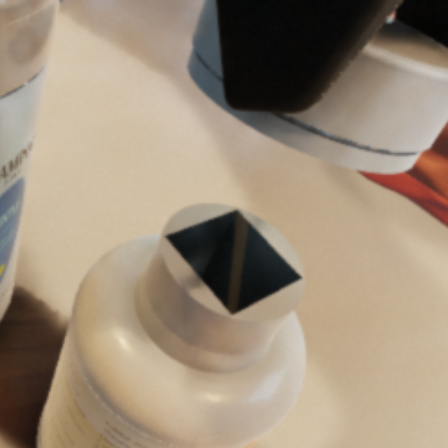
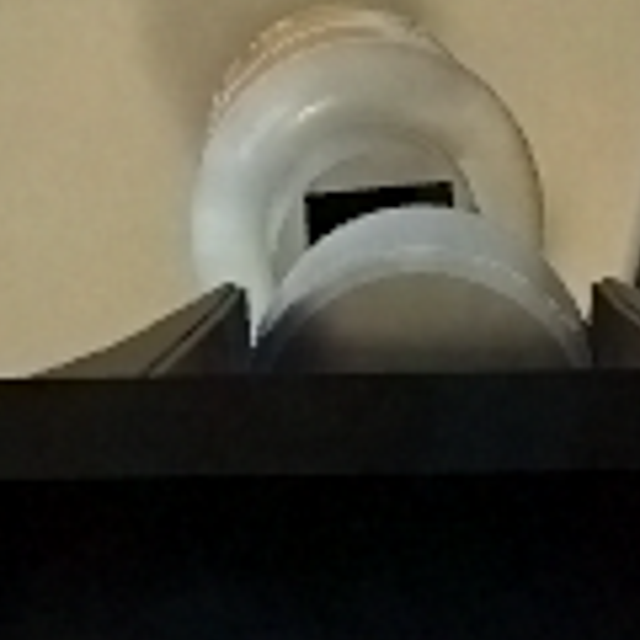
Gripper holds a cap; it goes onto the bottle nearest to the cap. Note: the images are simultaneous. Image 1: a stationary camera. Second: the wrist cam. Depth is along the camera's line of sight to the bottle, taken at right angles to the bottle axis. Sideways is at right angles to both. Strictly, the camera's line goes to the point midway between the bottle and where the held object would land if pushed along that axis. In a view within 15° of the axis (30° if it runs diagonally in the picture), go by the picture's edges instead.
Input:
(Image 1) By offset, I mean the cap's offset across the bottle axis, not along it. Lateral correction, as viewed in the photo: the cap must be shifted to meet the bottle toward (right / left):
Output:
Right
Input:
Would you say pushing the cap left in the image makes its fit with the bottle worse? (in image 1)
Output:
Yes
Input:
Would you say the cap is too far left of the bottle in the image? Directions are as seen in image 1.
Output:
Yes
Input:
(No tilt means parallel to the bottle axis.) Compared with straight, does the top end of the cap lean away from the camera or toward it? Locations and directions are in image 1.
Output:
away
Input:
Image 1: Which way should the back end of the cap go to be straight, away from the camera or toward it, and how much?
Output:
Toward the camera, 10 degrees.
